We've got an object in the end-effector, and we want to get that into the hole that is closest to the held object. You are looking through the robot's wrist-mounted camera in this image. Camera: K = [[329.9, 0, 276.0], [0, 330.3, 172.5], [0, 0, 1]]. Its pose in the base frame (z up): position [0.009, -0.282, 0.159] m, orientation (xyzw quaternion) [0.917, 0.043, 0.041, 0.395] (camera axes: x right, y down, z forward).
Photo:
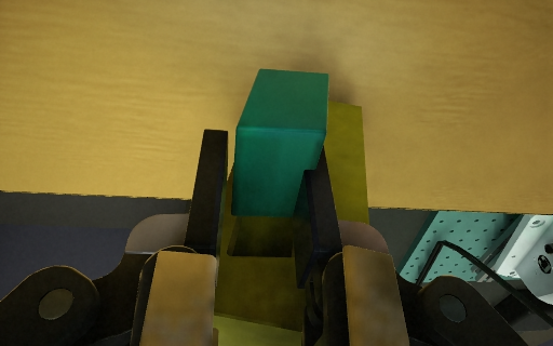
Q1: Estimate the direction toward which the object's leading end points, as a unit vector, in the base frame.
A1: [0.01, -1.00, 0.05]
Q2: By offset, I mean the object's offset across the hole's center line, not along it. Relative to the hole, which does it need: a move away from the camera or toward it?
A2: toward
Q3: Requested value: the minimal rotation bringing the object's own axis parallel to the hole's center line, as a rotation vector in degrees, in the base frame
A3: [3, 0, 0]
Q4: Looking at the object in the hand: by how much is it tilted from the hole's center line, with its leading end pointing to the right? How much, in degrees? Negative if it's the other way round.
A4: 1
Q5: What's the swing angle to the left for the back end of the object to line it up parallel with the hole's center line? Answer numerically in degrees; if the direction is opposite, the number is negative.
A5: -1
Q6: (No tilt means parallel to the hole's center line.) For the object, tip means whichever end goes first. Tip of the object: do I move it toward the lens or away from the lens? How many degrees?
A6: Away from the lens, 3°
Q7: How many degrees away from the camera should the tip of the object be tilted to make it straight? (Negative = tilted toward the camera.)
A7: 3°
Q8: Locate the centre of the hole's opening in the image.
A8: (268, 217)
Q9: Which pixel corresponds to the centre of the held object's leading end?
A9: (273, 182)
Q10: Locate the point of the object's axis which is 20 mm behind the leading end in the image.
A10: (279, 136)
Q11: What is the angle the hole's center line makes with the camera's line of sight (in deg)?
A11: 36 degrees
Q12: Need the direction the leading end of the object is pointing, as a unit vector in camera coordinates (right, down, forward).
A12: [-0.10, 0.72, 0.69]
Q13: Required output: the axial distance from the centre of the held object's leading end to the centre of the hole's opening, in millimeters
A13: 16.6 mm
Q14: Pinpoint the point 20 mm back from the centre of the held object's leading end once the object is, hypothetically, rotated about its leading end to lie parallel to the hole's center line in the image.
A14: (280, 138)
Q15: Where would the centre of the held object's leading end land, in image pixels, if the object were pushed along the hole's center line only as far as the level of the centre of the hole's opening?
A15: (268, 212)
